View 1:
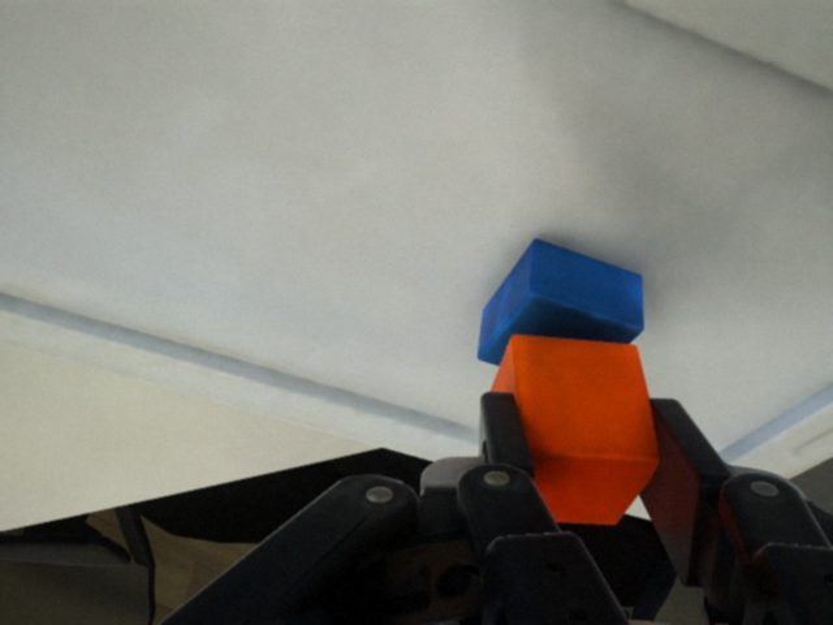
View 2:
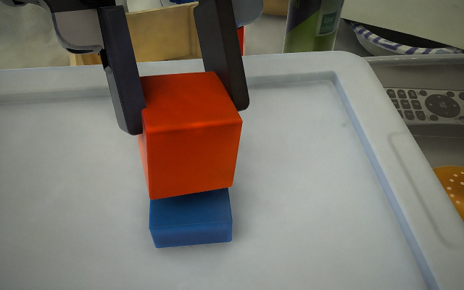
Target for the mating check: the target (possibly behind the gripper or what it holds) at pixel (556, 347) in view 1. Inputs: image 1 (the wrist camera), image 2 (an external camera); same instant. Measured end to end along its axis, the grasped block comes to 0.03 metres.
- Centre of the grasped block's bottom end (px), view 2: [183, 164]
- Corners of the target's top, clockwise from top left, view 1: [530, 293], [648, 331], [579, 393], [474, 361]
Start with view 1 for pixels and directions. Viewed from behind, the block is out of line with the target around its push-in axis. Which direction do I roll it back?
Clockwise
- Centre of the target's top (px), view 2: [189, 187]
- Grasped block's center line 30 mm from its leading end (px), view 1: [574, 493]
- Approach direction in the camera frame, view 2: [-0.01, 0.66, 0.76]
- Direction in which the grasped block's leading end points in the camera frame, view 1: [-0.01, -0.76, 0.65]
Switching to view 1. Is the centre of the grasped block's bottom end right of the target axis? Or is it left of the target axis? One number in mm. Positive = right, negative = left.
0
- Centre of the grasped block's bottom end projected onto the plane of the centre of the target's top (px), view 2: [185, 181]
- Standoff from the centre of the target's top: 10 mm
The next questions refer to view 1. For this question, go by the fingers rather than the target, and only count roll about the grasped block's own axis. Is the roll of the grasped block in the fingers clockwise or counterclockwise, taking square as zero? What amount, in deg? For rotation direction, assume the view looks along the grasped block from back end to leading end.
Clockwise, 8°
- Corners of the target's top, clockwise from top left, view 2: [150, 157], [223, 151], [233, 221], [148, 229]
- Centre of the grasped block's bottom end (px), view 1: [556, 376]
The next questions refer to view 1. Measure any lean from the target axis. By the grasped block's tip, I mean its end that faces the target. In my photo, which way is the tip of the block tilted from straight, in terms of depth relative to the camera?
Away from the camera
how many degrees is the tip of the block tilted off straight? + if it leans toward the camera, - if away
-4°
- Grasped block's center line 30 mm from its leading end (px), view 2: [185, 96]
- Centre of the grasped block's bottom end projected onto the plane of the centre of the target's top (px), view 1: [558, 339]
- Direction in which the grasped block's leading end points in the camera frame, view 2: [-0.11, 0.75, 0.65]
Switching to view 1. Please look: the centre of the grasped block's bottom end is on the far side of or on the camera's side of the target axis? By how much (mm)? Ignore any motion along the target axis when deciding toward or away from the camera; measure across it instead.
Camera's side, 3 mm
